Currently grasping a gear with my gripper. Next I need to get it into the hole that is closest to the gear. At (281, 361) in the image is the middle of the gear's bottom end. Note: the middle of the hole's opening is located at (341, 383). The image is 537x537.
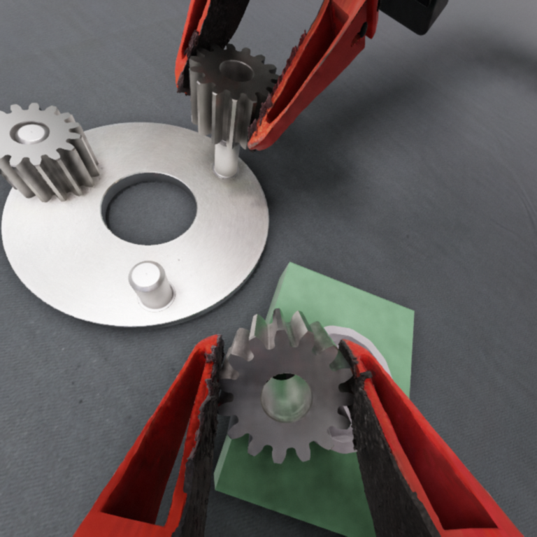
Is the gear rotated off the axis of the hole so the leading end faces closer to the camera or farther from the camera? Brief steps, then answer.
Leading end at (281, 361)
20 mm back along its center line: (285, 388)
If it were straight, that would be at (297, 354)
The difference has a component of 15.4 px closer to the camera
At about 2.98 px/mm, that's 15.4 / 2.98 = 5.2 mm
Its back end leans asin(5.2 / 20) = 15° that way, so its leading end points farther from the camera
Answer: Farther
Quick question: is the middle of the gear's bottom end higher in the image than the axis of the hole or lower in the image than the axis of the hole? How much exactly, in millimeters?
Higher, 12.8 mm
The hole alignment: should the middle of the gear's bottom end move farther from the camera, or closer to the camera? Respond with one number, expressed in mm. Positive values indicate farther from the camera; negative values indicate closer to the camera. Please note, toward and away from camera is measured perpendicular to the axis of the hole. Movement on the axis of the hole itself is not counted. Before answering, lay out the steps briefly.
Leading end at (281, 361), hole at (341, 383)
Gap along the axis ≈ 11.9 mm
Pushed straight in, it lands at (274, 364)
Its miss has a component of 61.2 px closer to the camera
Scale that way ≈ 2.16 px/mm
Offset = 61.2 / 2.16 = 28.3 mm
Answer: 28.3
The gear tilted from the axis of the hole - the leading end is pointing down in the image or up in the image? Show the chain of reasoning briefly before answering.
Leading end at (281, 361)
20 mm back along its center line: (285, 388)
If it were straight, that would be at (297, 354)
The difference has a component of 31.0 px down in the image
At about 3.35 px/mm, that's 31.0 / 3.35 = 9.3 mm
Its back end leans asin(9.3 / 20) = 28° that way, so its leading end points up in the image
Answer: Up
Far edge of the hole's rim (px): (384, 374)
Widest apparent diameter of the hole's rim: 111 px
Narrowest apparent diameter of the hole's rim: 90 px
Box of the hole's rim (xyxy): [294, 333, 386, 442]
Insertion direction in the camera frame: [-0.20, 0.42, 0.89]
